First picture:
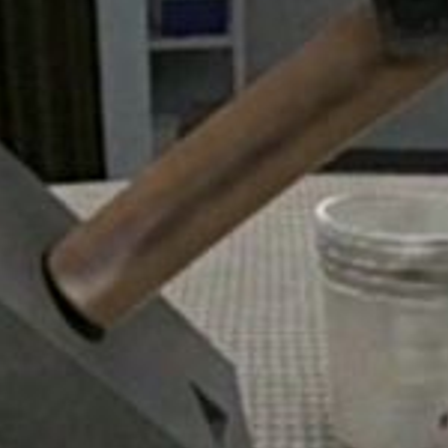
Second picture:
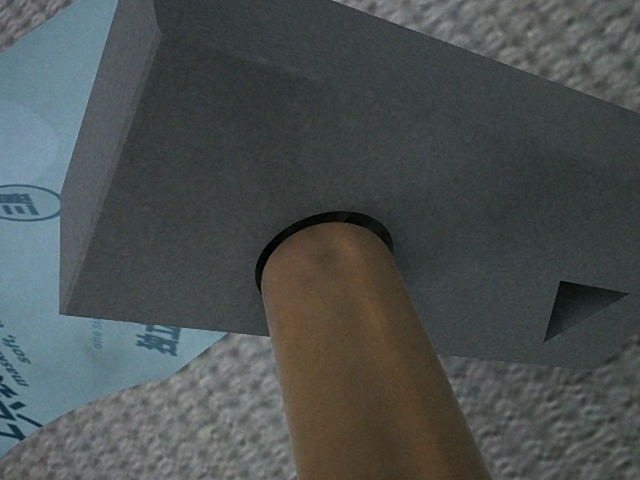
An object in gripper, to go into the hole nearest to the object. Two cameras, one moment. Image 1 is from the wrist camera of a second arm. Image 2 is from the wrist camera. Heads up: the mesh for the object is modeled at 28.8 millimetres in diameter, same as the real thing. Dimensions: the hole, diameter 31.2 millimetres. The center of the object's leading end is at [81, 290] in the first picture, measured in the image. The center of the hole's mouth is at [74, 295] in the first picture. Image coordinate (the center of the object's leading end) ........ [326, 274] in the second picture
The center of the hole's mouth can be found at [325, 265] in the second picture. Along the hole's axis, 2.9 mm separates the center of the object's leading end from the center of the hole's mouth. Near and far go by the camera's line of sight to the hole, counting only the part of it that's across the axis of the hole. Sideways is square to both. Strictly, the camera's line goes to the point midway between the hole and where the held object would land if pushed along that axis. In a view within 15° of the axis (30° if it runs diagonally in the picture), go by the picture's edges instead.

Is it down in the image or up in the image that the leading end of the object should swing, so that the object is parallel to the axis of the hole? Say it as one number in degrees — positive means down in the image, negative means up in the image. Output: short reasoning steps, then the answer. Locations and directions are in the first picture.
Leading end at [81, 290]
50 mm back along its center line: [216, 179]
If it were straight, that would be at [235, 207]
The difference has a component of 33.6 px up in the image
At about 3.63 px/mm, that's 33.6 / 3.63 = 9.3 mm
Its rear end leans asin(9.3 / 50) = 11° that way, so its leading end points down in the image
Answer: -11
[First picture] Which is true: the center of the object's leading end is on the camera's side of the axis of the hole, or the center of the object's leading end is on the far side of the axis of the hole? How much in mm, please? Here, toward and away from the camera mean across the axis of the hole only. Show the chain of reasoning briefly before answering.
The first picture: leading end at [81, 290], hole at [74, 295]
The second picture: leading end at [326, 274], hole at [325, 265]
Let g be the gap along the axis, d the offset away from the first picture's camera, and s the offset downward in the first picture
s ≈ -0.2 mm
In the first picture it looks 2.5 mm out along the axis: 0.93 g + 0.37 d = 2.5
In the second picture it looks -0.4 mm across the axis (right is positive): 0.99 d + 0.13 s = -0.4
Solving: g = 2.8 mm, d = -0.4 mm
Answer: 0.4 mm to the camera's side
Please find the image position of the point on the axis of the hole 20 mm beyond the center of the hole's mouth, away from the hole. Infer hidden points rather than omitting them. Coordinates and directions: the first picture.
[132, 262]
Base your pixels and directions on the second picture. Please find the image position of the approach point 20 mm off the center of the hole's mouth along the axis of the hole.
[350, 336]
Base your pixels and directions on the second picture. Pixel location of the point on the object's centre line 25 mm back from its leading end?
[352, 354]
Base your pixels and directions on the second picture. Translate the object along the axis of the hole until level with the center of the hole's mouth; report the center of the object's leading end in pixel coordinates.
[323, 265]
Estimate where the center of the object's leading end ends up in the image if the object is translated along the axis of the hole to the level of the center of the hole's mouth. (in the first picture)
[73, 295]
